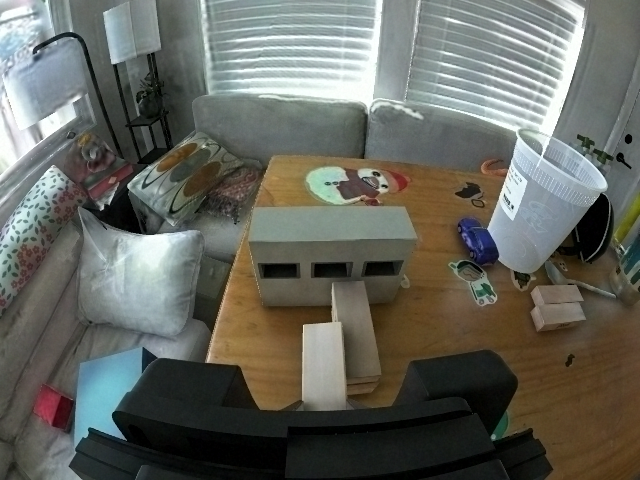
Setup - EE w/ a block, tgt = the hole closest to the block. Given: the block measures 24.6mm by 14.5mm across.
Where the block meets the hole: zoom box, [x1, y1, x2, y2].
[230, 210, 450, 430]
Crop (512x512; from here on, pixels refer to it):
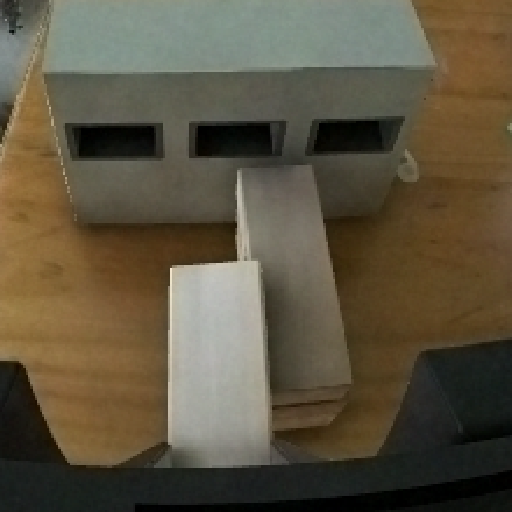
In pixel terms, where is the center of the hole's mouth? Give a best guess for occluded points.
(236, 140)
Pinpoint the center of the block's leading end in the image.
(217, 274)
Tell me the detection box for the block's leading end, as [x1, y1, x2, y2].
[169, 258, 263, 288]
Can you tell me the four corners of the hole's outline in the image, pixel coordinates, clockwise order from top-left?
(196, 125), (279, 123), (273, 154), (196, 155)
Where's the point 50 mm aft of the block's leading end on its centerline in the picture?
(222, 449)
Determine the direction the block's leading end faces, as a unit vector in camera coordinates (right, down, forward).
[-0.02, -0.71, 0.71]
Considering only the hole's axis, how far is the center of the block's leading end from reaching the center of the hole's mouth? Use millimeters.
47.7 mm
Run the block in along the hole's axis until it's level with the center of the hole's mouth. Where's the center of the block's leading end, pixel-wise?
(209, 141)
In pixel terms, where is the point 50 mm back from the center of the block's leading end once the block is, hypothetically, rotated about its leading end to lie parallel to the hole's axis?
(228, 449)
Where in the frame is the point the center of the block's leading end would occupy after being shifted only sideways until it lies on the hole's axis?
(248, 272)
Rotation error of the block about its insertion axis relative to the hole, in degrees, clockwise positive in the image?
-9
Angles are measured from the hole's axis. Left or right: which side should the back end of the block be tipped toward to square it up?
Right
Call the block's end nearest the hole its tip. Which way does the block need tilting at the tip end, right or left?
Left
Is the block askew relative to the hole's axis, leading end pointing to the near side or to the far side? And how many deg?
0 deg
